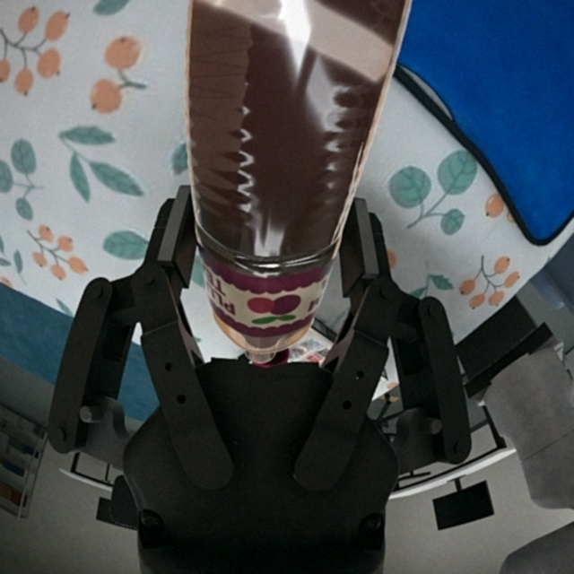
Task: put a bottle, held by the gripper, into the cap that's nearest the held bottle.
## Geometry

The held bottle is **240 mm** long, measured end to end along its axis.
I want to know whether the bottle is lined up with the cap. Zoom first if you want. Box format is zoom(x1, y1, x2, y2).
zoom(170, 250, 320, 400)
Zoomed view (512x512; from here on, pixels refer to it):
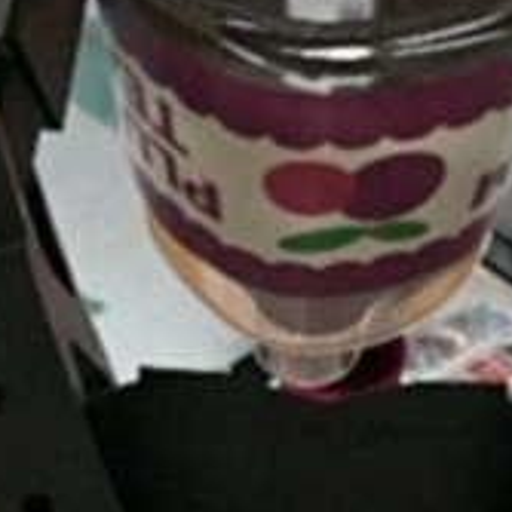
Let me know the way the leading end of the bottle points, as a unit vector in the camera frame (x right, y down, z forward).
[-0.11, 0.61, 0.78]
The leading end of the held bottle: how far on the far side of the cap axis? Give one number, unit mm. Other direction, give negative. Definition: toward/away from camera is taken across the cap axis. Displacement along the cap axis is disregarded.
-5.0
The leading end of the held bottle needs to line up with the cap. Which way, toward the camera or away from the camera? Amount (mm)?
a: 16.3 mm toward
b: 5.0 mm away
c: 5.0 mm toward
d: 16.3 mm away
b
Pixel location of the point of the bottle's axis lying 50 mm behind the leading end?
(315, 219)
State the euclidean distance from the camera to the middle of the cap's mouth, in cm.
23.2 cm
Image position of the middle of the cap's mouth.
(344, 345)
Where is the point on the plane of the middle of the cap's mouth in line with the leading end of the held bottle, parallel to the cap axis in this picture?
(305, 358)
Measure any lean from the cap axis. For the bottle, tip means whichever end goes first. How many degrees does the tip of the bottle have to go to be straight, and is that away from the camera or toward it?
12°, toward the camera
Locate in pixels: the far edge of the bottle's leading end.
(312, 286)
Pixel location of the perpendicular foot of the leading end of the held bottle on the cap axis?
(346, 321)
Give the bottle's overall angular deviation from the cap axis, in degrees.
12°
